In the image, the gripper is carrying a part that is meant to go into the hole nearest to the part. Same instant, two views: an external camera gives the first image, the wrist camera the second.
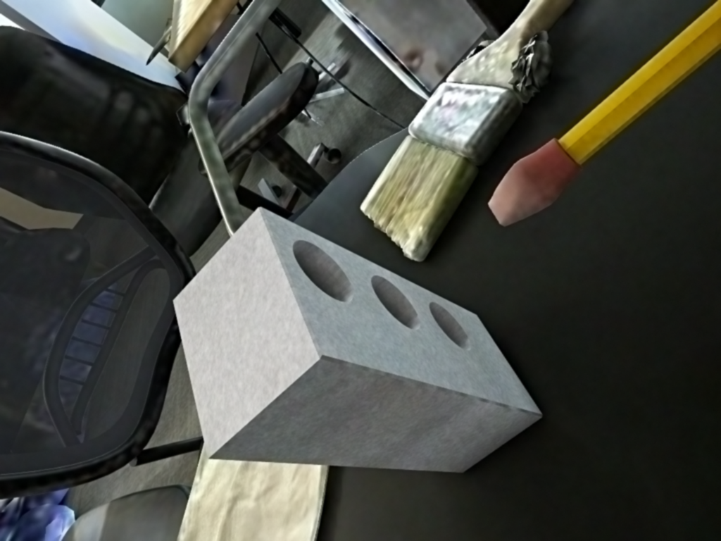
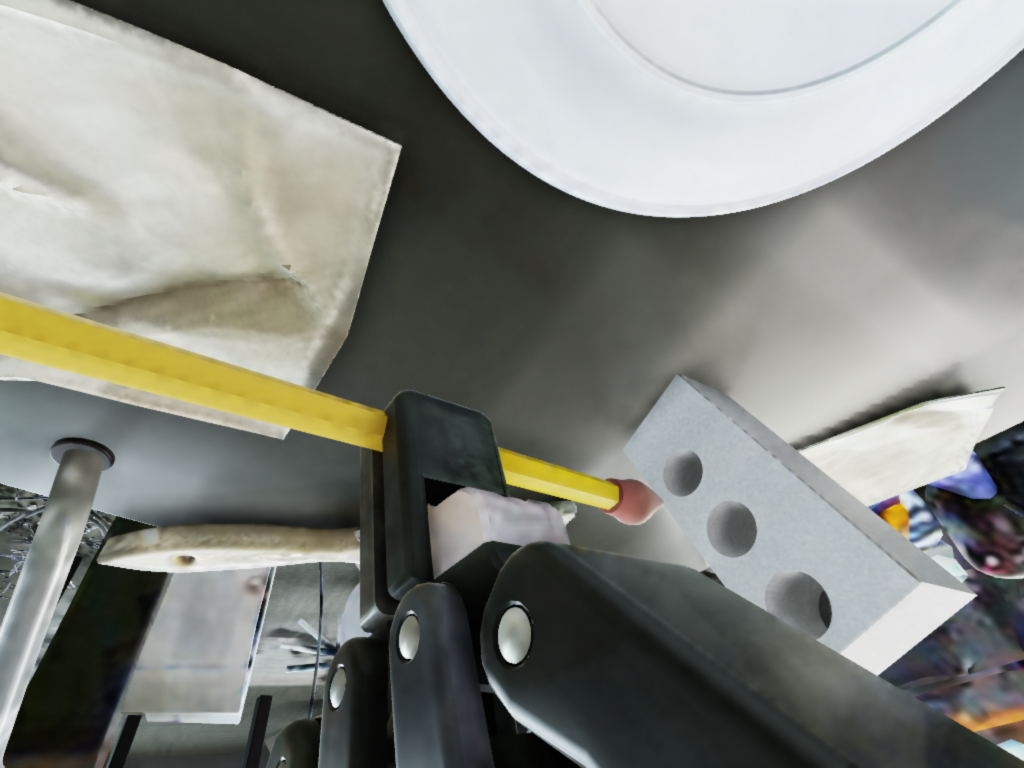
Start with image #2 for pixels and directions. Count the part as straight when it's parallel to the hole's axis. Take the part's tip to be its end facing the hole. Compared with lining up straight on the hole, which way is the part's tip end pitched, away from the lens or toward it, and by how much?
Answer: Away from the lens, 9°

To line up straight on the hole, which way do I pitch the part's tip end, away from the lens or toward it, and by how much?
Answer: Toward the lens, 9°

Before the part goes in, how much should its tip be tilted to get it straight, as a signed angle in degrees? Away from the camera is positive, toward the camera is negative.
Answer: -9°

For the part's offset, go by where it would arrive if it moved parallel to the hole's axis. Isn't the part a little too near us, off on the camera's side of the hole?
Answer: No

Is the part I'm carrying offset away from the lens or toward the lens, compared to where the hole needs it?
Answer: It's offset away from the lens.
